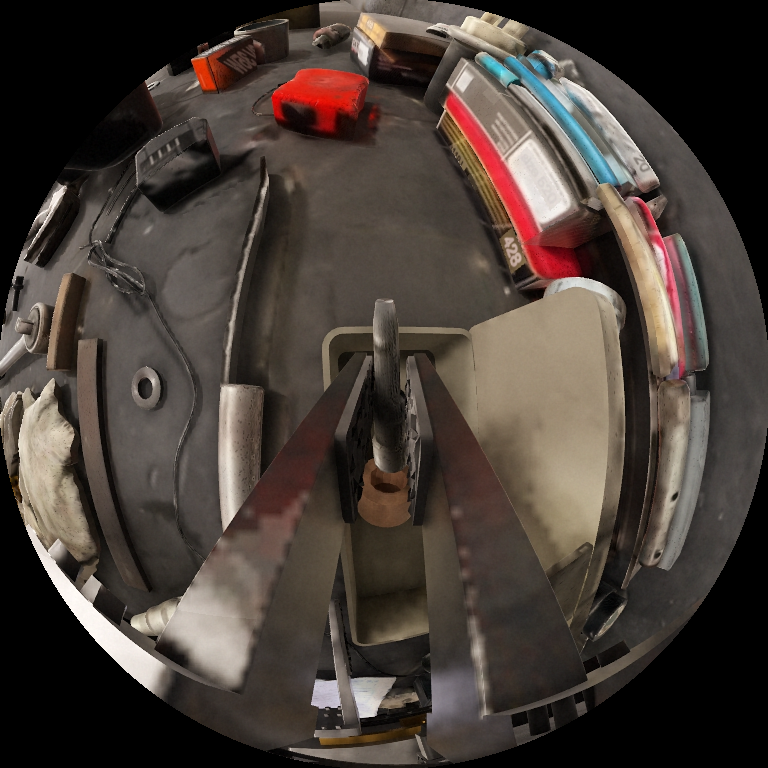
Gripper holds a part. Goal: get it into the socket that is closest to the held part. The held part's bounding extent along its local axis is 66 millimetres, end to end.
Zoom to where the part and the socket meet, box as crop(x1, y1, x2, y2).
crop(300, 360, 520, 580)
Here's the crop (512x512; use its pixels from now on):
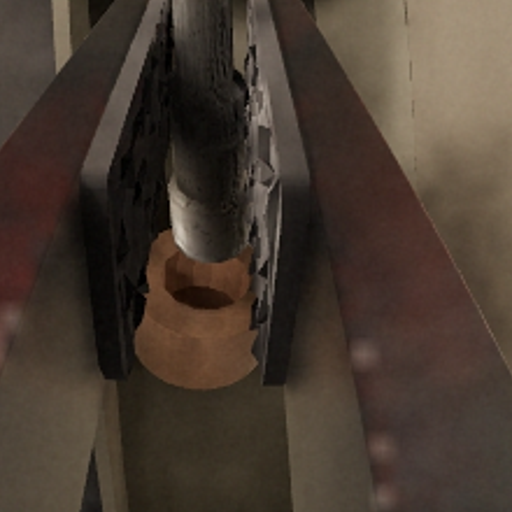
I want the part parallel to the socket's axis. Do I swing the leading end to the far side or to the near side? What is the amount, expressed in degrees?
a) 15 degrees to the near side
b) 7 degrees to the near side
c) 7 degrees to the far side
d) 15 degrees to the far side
b
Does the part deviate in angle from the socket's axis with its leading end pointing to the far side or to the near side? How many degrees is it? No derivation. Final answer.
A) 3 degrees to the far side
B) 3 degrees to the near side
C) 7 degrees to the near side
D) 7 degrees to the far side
D
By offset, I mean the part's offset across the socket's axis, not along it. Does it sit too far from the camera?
No.
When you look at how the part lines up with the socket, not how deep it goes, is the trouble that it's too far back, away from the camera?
No
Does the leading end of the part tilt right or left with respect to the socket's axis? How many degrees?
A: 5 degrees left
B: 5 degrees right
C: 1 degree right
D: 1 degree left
B
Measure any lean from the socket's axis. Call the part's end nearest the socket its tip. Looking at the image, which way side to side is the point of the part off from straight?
Right
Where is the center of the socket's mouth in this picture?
x=205, y=276
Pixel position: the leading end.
x=211, y=234
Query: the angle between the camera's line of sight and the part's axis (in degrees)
37 degrees
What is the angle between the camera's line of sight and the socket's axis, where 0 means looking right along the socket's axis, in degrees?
39 degrees
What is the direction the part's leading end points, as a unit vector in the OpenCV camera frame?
[0.04, 0.80, 0.60]
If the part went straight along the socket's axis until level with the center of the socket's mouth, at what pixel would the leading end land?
x=204, y=289
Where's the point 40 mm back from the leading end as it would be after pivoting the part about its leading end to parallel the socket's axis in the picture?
x=233, y=35
